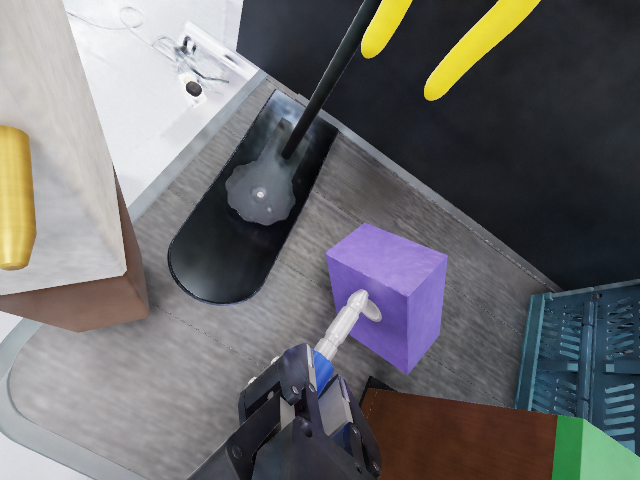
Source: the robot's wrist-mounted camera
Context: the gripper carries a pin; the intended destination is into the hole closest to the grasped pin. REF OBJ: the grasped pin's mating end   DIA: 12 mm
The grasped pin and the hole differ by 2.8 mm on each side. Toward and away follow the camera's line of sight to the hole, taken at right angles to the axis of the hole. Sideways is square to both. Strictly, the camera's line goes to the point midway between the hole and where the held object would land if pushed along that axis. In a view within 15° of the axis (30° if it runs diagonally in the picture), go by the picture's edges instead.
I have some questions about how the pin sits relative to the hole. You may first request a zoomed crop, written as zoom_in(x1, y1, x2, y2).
zoom_in(270, 240, 390, 360)
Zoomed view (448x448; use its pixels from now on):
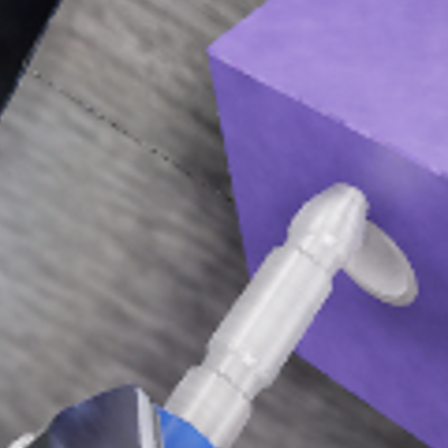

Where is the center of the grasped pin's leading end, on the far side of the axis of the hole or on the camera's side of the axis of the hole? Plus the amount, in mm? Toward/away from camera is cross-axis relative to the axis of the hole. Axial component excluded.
Camera's side, 15.2 mm

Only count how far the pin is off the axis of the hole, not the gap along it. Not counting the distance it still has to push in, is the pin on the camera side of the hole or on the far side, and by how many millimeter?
On the camera side, 15.2 mm.

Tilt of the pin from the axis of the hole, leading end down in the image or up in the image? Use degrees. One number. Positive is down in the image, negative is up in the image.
-11

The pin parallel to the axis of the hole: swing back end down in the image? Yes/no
No

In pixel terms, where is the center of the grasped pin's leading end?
[351, 196]

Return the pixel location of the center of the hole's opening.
[369, 258]

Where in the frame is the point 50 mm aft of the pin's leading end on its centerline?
[198, 423]

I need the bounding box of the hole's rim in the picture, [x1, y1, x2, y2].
[333, 220, 407, 296]

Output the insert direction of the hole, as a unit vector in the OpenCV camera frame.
[0.70, -0.51, 0.50]

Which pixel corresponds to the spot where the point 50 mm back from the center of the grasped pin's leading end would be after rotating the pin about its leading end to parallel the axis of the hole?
[152, 381]

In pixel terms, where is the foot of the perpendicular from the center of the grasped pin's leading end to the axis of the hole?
[362, 266]

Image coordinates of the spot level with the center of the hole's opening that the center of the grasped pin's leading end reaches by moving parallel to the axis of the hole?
[359, 188]
